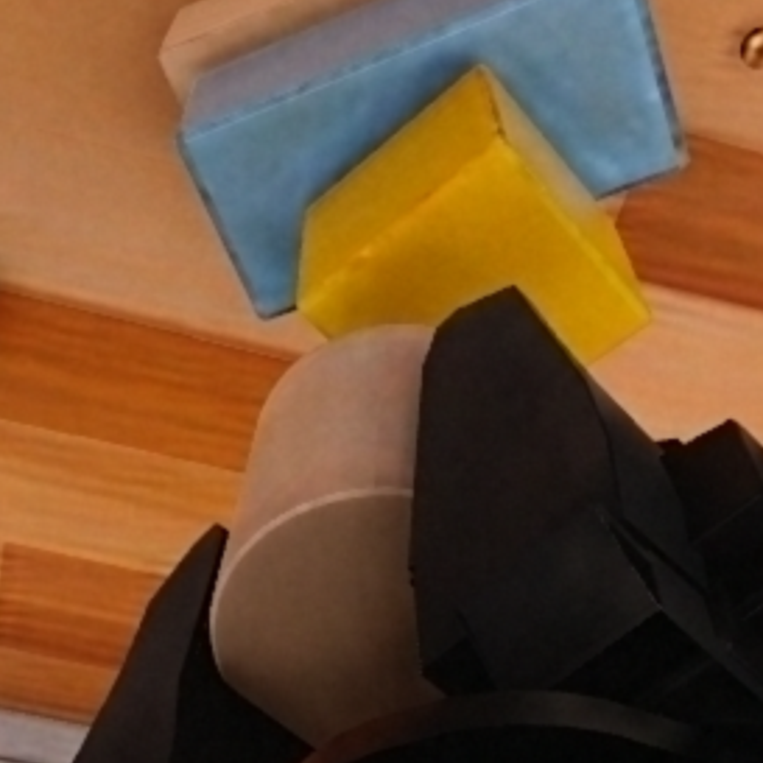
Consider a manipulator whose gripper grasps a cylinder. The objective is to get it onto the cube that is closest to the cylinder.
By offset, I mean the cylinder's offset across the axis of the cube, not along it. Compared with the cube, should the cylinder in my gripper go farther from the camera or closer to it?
It should go closer to the camera.
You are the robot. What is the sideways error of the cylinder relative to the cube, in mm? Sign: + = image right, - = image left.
-9.2 mm
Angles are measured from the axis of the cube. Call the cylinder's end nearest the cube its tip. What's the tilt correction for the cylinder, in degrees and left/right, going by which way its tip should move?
2° left
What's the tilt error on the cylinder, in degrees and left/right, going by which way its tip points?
2° right
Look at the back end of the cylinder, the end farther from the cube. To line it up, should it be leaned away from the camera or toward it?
Away
